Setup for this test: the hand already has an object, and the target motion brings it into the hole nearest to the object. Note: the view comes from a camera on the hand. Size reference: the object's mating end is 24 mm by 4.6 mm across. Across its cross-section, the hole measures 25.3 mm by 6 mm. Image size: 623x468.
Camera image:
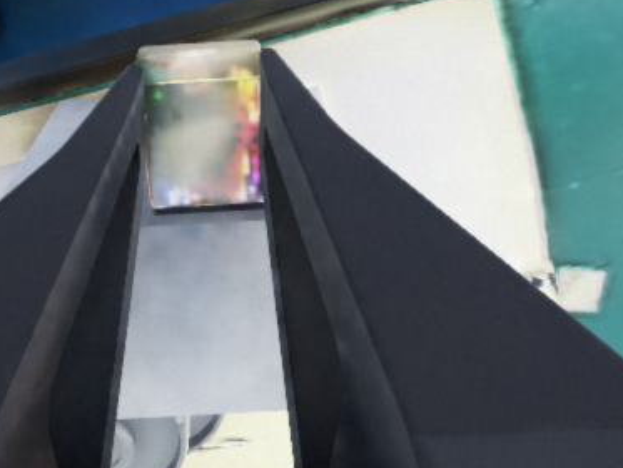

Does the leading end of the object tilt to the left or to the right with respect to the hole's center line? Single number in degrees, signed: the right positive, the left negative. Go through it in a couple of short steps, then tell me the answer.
Leading end at (209, 199)
30 mm back along its center line: (199, 62)
If it were straight, that would be at (199, 61)
The difference has a component of 0.3 px to the right
At about 5.09 px/mm, that's 0.3 / 5.09 = 0.1 mm
Its rear end leans asin(0.1 / 30) = 0° that way
So: 0

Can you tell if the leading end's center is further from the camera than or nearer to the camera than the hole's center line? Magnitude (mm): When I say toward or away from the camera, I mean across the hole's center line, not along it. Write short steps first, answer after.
Leading end at (209, 199), hole at (210, 202)
Gap along the axis ≈ 1.9 mm
Pushed straight in, it lands at (210, 208)
Its miss has a component of 5.9 px nearer to the camera
Scale that way ≈ 3.34 px/mm
Offset = 5.9 / 3.34 = 1.8 mm
So: Nearer, 1.8 mm

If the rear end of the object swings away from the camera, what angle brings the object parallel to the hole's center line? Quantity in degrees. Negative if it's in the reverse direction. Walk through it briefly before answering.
If it were straight, the object would be seen about 53° from end-on
It's seen about 52° from end-on
Its rear end leans 53 - 52 = 1° nearer to the camera, so its leading end points further from the camera
So: 1

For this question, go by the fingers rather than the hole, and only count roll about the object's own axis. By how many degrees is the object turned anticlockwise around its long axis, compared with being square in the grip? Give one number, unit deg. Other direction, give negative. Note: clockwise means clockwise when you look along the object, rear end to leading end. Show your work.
Across its leading end, its midline runs from (151, 202) to (268, 196)
Square in the fingers, that would run from (151, 204) to (267, 194)
So it's rolled about 2° clockwise
So: -2
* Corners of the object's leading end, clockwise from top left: (153, 195), (267, 188), (268, 203), (150, 211)
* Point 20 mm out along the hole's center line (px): (203, 112)
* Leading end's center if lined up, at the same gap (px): (209, 193)
